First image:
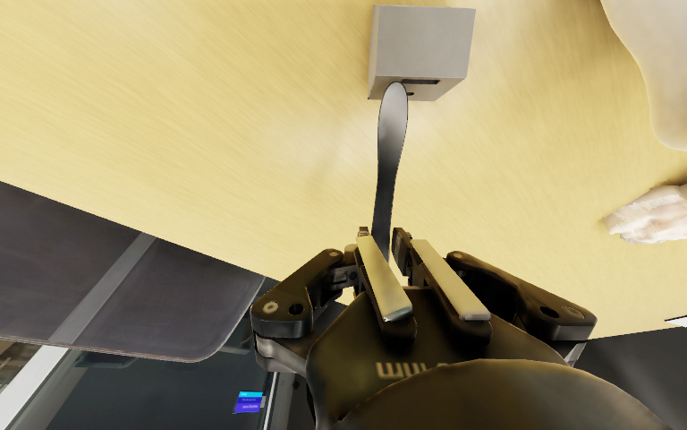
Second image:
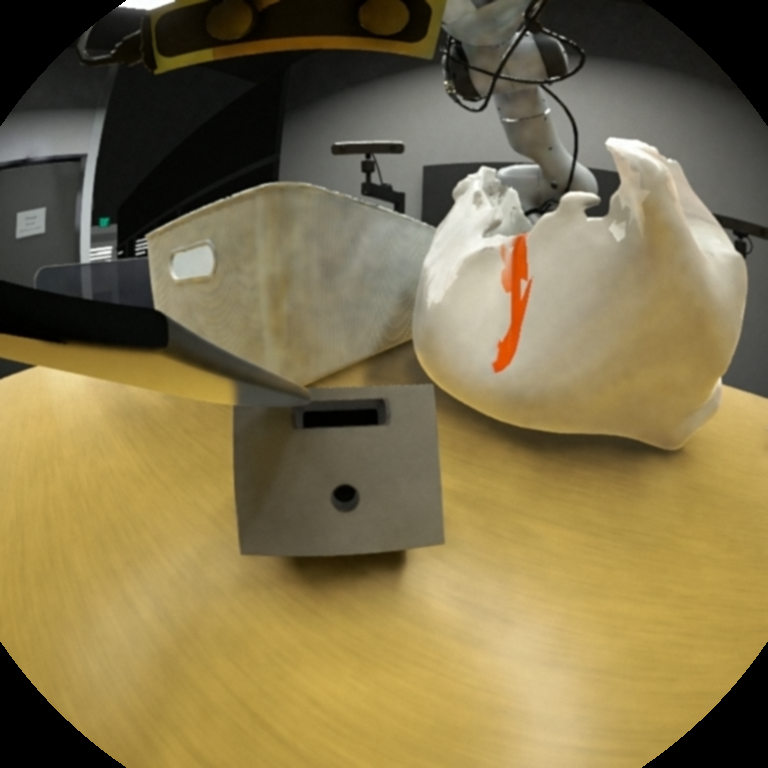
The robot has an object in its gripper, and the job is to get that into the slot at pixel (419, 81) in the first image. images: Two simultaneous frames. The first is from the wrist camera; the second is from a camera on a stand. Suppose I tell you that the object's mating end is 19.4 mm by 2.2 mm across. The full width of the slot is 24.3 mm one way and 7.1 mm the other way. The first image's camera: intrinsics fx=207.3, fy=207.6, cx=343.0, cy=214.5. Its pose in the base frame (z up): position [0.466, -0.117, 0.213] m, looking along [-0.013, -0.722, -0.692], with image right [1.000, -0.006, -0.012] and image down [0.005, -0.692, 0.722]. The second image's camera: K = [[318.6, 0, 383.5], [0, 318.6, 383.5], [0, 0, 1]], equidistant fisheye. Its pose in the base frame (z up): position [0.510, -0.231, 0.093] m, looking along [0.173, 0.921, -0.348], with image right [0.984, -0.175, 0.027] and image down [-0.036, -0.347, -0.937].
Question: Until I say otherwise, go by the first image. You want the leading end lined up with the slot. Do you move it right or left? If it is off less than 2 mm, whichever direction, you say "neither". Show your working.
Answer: Leading end at (396, 81), slot at (419, 81)
Gap along the axis ≈ 1.3 mm
Pushed straight in, it lands at (396, 79)
Its miss has a component of 23.5 px left
Scale that way ≈ 1.62 px/mm
Offset = 23.5 / 1.62 = 14.5 mm
=> Right
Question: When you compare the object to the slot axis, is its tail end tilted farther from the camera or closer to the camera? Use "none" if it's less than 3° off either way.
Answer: Farther
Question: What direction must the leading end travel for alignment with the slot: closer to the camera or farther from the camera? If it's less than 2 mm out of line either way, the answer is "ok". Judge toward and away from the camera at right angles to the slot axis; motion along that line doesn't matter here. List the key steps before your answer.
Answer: Leading end at (396, 81), slot at (419, 81)
Gap along the axis ≈ 1.3 mm
Pushed straight in, it lands at (396, 79)
Its miss has a component of 4.5 px closer to the camera
Scale that way ≈ 0.64 px/mm
Offset = 4.5 / 0.64 = 7.0 mm
=> Farther
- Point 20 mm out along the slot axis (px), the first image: (416, 115)
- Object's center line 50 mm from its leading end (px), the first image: (388, 161)
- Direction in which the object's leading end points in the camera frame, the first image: [0.04, -0.94, -0.33]
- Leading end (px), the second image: (281, 402)
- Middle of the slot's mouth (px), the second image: (340, 413)
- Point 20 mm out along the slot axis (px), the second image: (341, 399)
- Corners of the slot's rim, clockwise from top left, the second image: (295, 401), (385, 398), (386, 424), (295, 428)
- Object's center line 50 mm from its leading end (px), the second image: (200, 379)
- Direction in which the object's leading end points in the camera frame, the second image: [-0.13, 0.11, 0.99]
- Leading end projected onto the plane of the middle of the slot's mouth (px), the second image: (281, 403)
